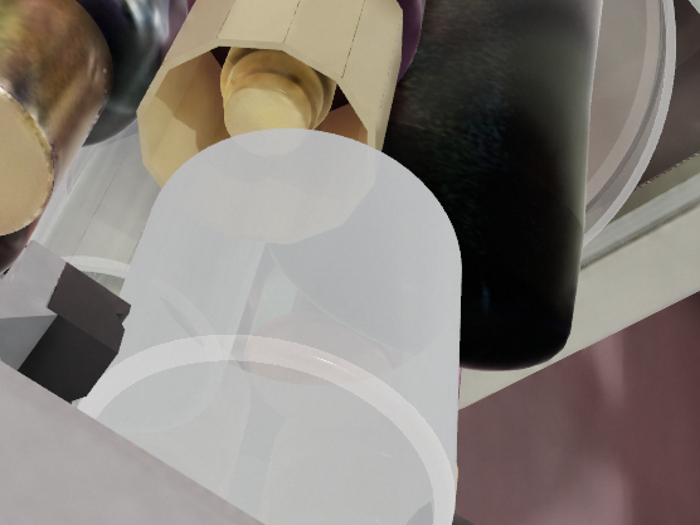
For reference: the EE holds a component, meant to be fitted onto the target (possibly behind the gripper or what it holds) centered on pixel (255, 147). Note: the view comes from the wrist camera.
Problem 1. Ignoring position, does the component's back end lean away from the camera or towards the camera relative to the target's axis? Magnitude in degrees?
3 degrees towards

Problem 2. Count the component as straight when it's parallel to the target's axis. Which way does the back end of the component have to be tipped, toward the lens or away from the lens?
Away from the lens

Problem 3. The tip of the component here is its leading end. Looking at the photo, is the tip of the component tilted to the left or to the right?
To the left.

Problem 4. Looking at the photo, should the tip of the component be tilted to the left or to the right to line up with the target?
To the right.

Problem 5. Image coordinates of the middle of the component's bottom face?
(301, 265)

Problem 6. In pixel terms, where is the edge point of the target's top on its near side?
(286, 44)

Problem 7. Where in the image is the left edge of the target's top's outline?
(137, 109)

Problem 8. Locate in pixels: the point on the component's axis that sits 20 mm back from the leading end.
(282, 351)

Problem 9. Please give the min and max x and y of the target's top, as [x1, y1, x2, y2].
[138, 39, 376, 243]

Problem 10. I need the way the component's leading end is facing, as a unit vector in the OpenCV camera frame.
[0.14, -0.56, 0.82]

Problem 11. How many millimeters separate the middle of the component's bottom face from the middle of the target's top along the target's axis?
29.1 mm

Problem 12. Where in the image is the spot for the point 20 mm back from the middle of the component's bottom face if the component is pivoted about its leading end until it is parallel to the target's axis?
(276, 355)

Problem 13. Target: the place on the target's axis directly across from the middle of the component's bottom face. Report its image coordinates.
(217, 250)
